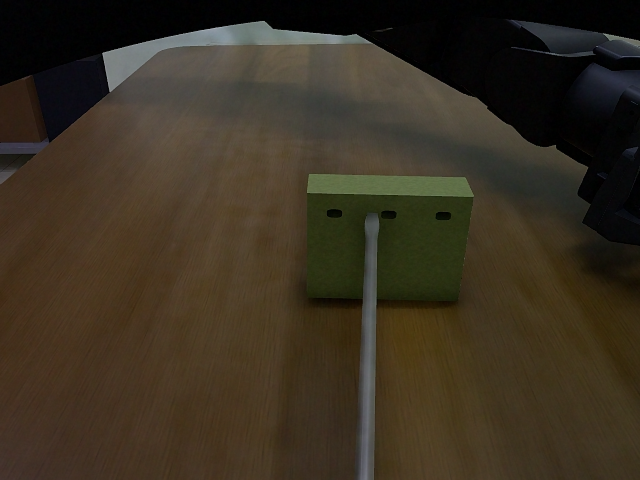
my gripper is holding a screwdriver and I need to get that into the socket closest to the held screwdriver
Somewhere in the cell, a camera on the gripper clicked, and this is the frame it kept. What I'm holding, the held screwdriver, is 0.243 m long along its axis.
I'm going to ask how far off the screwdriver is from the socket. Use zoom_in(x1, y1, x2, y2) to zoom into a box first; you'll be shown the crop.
zoom_in(320, 160, 420, 260)
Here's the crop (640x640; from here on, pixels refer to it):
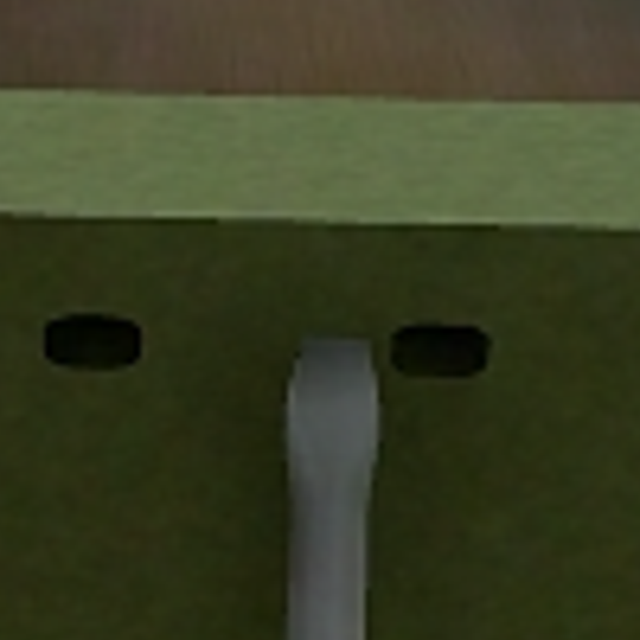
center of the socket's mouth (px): [440, 350]
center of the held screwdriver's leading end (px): [334, 342]
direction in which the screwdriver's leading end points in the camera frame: [0.09, -0.49, 0.86]
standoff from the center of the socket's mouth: 4.6 mm
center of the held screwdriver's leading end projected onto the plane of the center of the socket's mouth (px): [331, 313]

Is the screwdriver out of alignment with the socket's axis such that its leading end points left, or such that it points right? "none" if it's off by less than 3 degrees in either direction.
right

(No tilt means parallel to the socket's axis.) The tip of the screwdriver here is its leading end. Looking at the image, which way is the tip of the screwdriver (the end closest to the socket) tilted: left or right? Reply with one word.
right

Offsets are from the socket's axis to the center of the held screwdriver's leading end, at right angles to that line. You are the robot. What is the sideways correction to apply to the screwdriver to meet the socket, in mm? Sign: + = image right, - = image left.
+7.3 mm

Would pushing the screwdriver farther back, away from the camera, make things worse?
No

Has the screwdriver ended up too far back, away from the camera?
No

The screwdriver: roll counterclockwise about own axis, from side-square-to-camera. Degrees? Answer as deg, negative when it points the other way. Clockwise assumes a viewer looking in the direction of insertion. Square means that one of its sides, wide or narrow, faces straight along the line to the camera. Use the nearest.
-3
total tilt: 4 degrees
